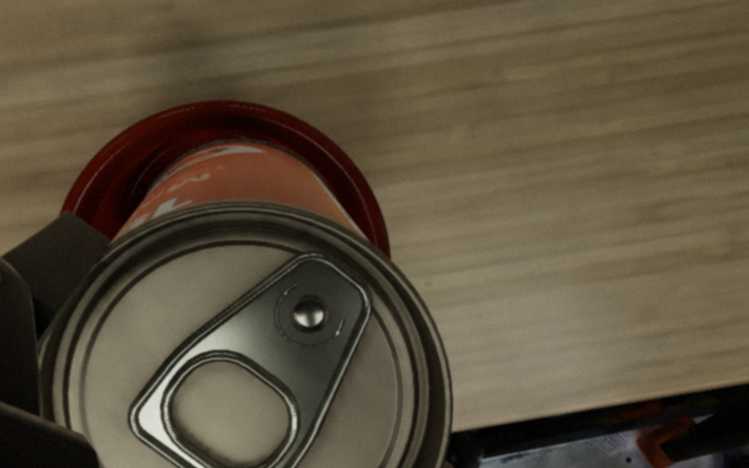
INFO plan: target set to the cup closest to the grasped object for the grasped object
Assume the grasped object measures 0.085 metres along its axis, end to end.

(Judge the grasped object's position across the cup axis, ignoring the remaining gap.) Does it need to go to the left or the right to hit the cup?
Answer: left
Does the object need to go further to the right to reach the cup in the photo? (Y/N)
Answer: N
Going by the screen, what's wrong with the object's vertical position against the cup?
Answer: It's high
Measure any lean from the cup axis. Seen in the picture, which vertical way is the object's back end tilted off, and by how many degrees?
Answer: Down, 3°
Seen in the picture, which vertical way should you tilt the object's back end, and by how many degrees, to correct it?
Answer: Up, 3°
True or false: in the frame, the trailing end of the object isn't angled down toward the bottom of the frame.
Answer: False
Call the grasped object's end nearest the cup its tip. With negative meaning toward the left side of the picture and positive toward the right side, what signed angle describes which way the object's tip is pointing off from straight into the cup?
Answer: +2°
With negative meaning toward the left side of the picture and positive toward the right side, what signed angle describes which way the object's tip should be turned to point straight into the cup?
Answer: -2°
